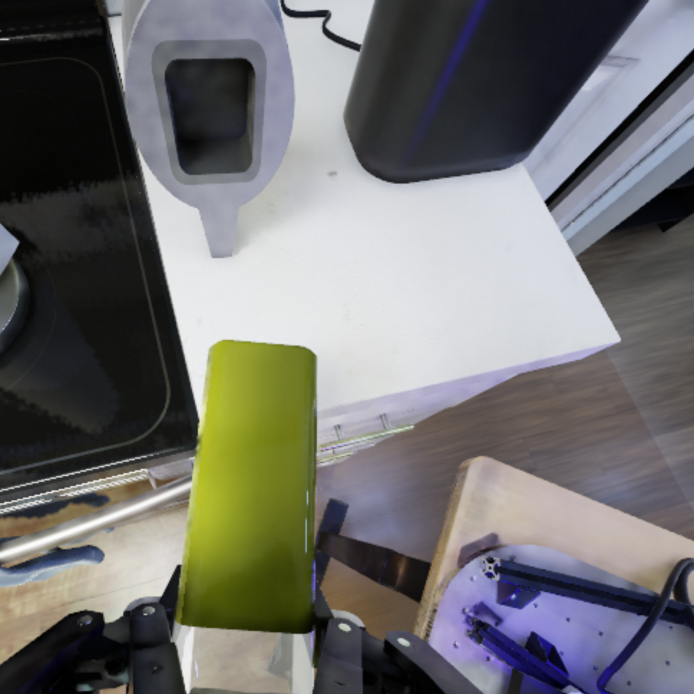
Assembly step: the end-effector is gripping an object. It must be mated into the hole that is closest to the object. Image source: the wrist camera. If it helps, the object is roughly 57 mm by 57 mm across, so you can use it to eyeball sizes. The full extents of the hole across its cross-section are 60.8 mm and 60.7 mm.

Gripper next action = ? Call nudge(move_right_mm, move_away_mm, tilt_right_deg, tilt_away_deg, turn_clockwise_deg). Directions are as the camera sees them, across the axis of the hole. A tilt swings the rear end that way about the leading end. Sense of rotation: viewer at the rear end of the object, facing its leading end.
nudge(-8.9, 3.2, 11, 4, 0)
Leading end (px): (260, 371)
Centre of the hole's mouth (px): (213, 124)
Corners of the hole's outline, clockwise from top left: (161, 59), (256, 57), (252, 172), (180, 175)
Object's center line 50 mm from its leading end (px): (254, 452)
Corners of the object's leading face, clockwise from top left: (210, 336), (318, 346), (296, 395), (218, 389)
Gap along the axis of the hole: 204.0 mm
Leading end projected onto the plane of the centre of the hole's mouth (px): (224, 116)
